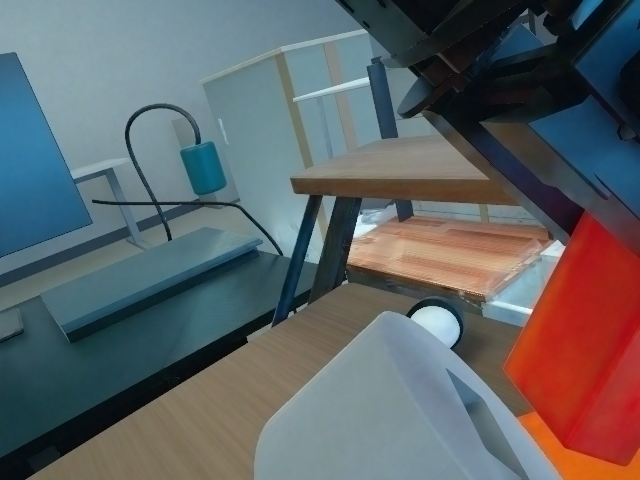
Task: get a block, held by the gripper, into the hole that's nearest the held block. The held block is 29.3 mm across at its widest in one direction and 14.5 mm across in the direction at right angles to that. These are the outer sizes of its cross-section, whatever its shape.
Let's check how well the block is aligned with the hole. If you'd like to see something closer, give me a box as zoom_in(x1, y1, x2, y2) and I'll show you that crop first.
zoom_in(280, 120, 640, 480)
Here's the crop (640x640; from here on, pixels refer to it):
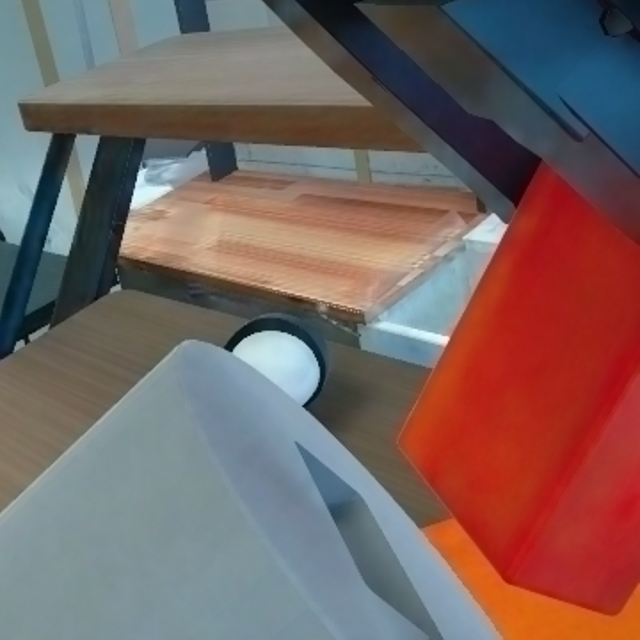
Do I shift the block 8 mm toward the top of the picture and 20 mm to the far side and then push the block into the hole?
No. Tilt the block's back end 18° toward the bottom of the picture and 13° to the far side, pivoting on its leading end. Roll it 3° counterclockwise, as seen from its back end. Then make that move, and slide it straight in.
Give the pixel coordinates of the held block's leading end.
(490, 522)
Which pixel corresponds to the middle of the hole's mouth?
(364, 534)
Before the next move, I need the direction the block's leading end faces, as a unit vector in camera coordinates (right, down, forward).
[-0.34, 0.91, 0.23]
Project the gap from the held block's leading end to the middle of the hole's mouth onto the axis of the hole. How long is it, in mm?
18 mm
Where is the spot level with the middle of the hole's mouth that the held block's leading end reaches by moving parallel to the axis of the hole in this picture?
(379, 608)
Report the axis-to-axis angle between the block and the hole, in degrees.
22
